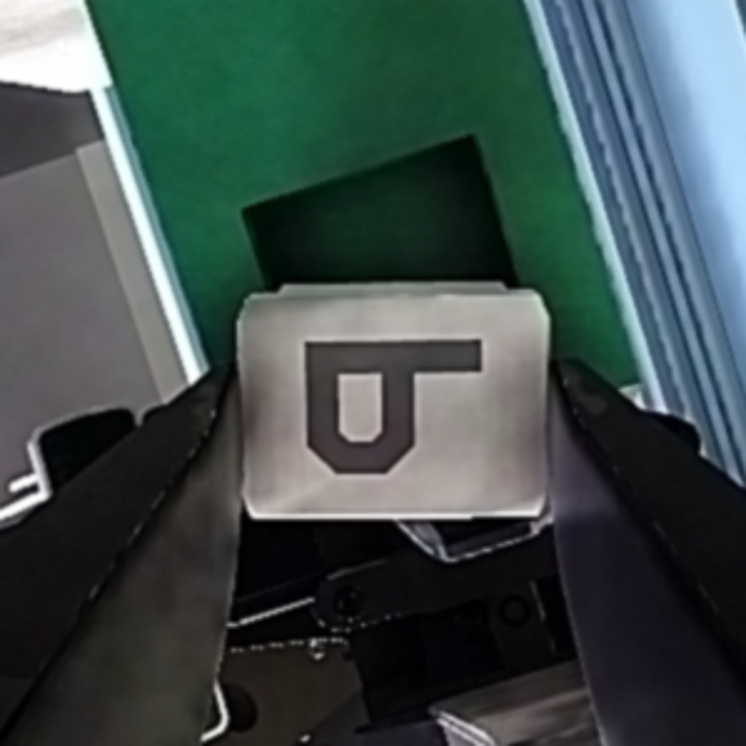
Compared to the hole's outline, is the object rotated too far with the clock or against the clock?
with
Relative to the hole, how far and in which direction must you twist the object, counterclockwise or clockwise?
Twist it 17° counterclockwise.
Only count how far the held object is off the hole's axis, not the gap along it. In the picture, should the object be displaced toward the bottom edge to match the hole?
No
